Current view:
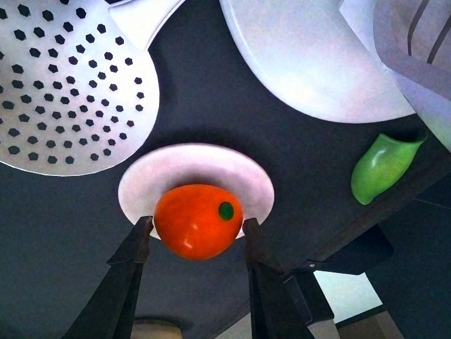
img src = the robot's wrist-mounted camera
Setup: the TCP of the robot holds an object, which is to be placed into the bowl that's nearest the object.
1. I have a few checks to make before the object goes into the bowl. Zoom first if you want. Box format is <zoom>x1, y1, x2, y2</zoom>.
<zoom>130, 90, 360, 320</zoom>
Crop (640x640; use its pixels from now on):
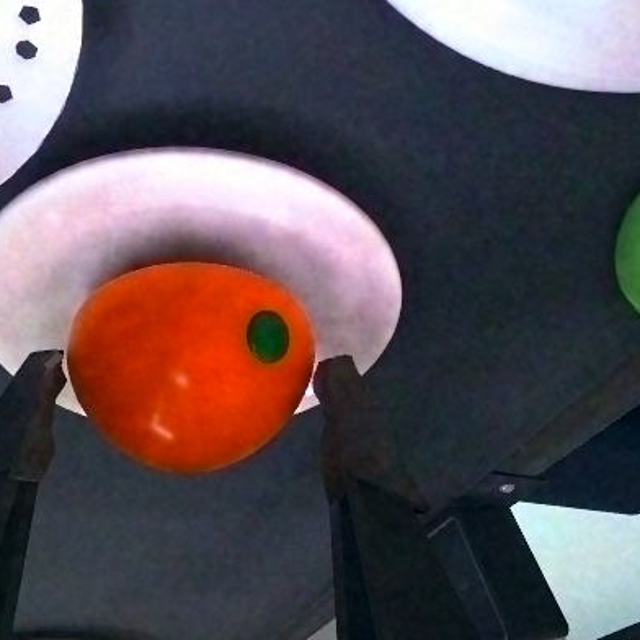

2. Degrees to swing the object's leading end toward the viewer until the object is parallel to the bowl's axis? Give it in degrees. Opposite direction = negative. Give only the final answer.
1

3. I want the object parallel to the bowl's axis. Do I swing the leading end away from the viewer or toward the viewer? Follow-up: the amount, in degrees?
1° toward

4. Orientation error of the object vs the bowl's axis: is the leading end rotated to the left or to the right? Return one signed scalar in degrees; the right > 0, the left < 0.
0

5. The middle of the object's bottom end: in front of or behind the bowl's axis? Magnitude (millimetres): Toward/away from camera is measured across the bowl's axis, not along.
3.6 mm behind

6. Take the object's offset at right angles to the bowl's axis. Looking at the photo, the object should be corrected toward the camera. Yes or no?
Yes

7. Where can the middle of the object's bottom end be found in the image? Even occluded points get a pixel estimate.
[193, 347]

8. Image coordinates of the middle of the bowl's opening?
[191, 328]

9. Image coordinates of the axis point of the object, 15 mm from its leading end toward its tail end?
[191, 403]

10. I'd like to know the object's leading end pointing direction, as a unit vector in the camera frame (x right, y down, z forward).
[-0.05, -0.65, 0.76]

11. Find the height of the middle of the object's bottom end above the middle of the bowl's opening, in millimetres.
2.9

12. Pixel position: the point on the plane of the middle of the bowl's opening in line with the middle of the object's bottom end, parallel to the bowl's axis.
[194, 338]
